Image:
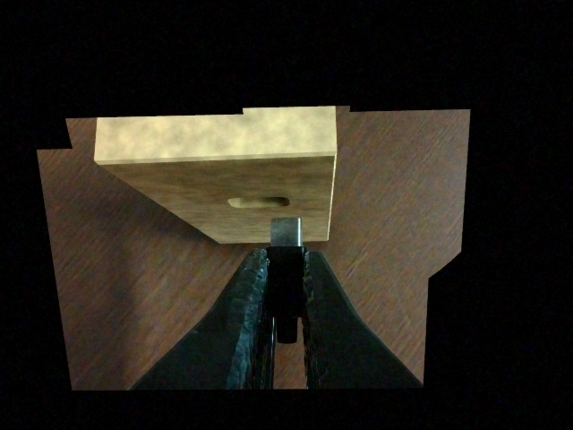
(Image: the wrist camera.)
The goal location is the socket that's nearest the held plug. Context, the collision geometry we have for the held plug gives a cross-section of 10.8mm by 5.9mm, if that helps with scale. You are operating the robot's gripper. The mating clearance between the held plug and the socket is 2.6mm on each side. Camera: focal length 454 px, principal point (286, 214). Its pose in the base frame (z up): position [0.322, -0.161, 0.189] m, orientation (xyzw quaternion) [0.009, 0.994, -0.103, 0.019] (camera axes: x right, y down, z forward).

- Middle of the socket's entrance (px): (259, 202)
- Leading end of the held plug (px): (286, 218)
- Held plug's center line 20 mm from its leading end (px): (286, 296)
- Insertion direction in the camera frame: [-0.01, -0.98, 0.20]
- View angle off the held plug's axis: 83°
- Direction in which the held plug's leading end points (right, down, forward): [-0.01, -0.99, 0.13]
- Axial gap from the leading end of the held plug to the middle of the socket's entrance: 4.3 mm
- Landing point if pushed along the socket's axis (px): (286, 201)
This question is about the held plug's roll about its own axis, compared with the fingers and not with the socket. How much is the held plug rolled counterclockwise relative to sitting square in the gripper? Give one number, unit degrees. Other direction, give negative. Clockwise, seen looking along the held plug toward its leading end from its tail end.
6
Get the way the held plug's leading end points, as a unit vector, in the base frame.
[-0.01, -1.00, 0.07]
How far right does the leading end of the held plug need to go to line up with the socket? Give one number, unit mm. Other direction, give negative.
-7.0
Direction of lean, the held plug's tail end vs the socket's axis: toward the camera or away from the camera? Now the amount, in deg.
4° away
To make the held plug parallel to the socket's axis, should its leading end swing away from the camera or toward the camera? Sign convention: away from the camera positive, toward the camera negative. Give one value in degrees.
4
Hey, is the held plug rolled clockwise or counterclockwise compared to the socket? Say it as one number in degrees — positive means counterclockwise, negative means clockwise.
3
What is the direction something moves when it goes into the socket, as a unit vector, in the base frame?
[0.00, -1.00, 0.00]
